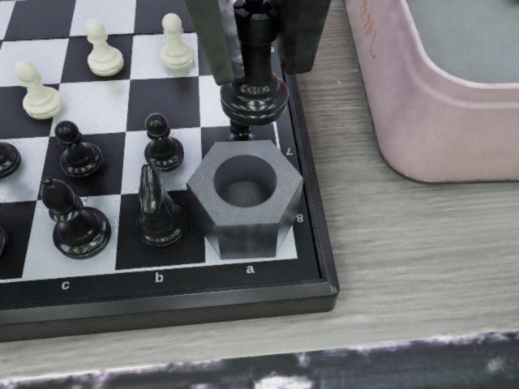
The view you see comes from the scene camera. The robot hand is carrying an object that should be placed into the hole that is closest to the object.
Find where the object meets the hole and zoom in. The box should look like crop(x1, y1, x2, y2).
crop(60, 0, 380, 320)
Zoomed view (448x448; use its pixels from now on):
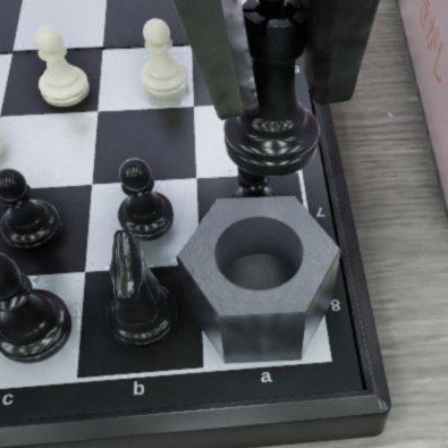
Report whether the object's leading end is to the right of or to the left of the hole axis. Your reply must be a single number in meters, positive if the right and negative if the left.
+0.003
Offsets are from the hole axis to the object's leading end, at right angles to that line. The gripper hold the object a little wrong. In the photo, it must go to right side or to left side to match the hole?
Left side
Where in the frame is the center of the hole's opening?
(259, 252)
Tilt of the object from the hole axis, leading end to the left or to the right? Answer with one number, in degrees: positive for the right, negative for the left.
-1
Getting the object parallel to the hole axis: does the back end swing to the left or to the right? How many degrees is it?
left, 1°
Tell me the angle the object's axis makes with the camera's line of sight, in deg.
53°
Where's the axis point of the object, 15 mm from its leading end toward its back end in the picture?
(273, 78)
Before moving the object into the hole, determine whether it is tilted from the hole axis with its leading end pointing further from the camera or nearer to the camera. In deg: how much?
nearer, 9°
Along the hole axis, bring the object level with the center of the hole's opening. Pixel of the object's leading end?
(270, 250)
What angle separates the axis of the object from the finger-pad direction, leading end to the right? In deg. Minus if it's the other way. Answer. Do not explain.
-7
